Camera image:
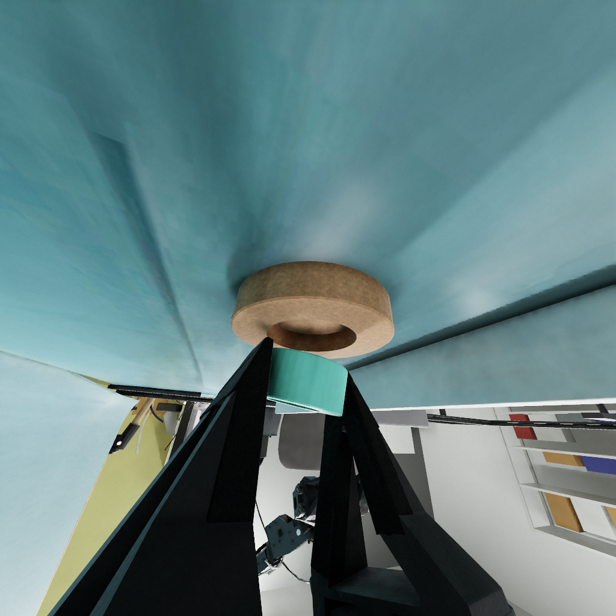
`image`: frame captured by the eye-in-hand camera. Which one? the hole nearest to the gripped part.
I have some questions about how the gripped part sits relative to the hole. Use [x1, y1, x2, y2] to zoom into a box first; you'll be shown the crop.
[220, 290, 440, 510]
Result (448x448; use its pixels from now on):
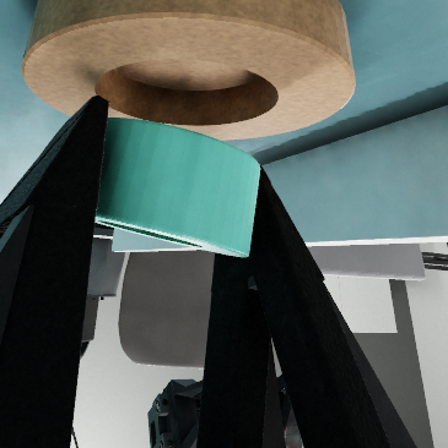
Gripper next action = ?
Tilt the gripped part's tail end 10° to the right, pivoting on its leading end. Shift the gripped part 3.1 mm to the right. Then slide it straight in.
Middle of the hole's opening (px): (185, 98)
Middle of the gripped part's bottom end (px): (170, 149)
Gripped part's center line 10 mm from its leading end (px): (160, 191)
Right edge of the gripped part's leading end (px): (259, 169)
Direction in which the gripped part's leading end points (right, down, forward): [0.22, -0.86, 0.45]
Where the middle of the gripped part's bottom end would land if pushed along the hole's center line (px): (173, 96)
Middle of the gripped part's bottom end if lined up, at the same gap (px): (183, 150)
